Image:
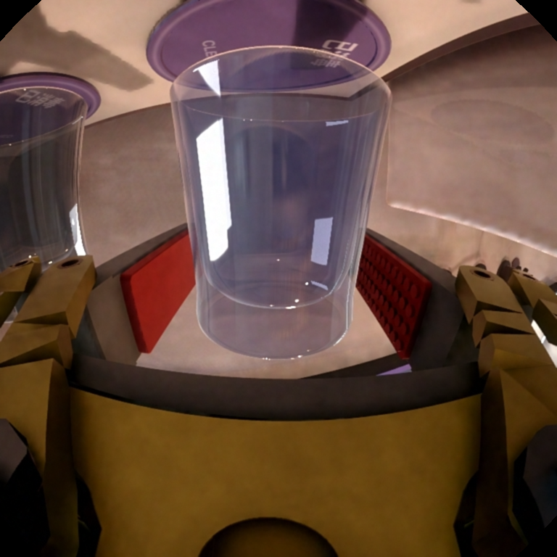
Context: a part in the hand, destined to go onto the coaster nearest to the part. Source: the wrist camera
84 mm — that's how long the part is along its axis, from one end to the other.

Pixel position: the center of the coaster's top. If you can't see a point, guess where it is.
(269, 56)
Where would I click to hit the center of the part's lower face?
(280, 96)
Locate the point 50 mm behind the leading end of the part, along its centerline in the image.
(276, 231)
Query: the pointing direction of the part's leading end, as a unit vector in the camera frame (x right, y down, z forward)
[0.03, -0.93, -0.37]
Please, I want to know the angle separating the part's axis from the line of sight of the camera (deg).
70°
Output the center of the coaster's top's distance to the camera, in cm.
10.7 cm
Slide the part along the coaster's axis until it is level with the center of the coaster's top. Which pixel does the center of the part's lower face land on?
(278, 51)
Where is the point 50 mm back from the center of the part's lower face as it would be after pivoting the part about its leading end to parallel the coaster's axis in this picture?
(285, 230)
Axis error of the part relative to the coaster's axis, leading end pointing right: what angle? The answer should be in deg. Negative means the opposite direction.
4
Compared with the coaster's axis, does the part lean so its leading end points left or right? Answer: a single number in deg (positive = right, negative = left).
4
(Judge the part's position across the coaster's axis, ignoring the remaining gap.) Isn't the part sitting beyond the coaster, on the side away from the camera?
No
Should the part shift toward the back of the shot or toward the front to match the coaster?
Toward the back
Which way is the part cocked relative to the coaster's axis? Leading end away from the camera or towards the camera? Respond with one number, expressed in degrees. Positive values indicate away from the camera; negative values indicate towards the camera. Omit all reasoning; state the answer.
1
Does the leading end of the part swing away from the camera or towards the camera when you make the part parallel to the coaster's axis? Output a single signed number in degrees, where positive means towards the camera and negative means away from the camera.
1
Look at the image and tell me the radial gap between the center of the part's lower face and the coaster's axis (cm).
0.5 cm
